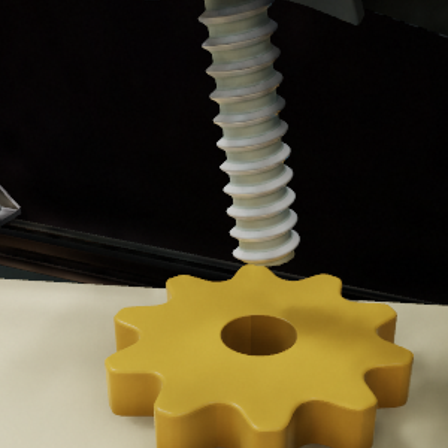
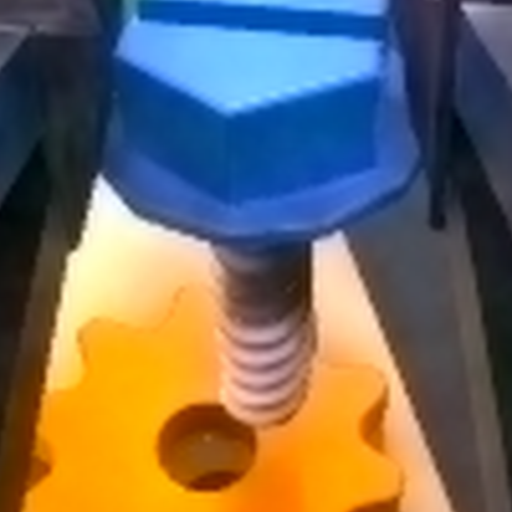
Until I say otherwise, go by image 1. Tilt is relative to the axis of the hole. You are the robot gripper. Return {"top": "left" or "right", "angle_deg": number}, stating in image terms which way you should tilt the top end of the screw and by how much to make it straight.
{"top": "right", "angle_deg": 8}
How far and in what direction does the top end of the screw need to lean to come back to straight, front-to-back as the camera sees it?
3° toward the camera
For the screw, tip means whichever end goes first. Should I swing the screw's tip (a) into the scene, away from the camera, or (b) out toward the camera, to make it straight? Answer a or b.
a
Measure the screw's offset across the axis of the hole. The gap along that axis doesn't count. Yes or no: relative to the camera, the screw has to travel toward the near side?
Yes
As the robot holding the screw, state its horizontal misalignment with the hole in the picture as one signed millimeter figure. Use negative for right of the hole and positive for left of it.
-1 mm
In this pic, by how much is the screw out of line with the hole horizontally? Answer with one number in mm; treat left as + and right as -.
-1 mm
